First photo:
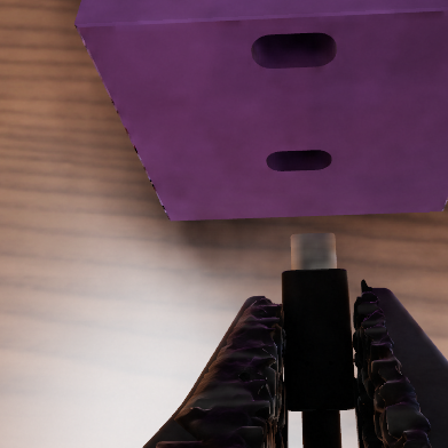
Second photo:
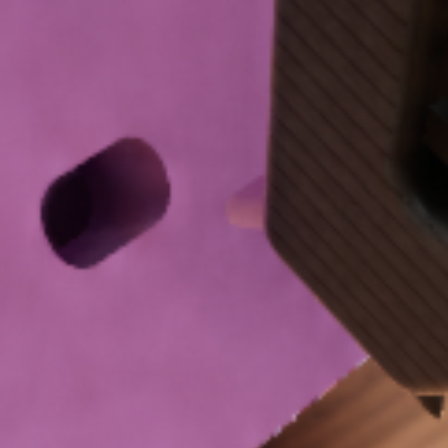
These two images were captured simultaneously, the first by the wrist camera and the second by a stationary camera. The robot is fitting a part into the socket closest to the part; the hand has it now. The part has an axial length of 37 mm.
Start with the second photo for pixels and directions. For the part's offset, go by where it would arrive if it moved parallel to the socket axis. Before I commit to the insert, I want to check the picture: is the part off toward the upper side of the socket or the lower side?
It's off toward the lower side in the picture.
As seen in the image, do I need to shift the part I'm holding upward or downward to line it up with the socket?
upward
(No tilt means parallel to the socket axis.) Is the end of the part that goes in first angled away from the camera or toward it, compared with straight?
toward
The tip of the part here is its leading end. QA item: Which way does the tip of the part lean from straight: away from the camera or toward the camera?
The tip leans 5° toward the camera.
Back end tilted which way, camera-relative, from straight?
Away from the camera.
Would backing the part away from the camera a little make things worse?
Yes
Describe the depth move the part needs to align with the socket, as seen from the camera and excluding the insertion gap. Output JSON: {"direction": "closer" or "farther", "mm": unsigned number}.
{"direction": "closer", "mm": 2.5}
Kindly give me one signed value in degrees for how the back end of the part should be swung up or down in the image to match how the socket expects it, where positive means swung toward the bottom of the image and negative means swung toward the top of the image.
-14°
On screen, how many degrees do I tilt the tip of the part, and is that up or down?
14°, down
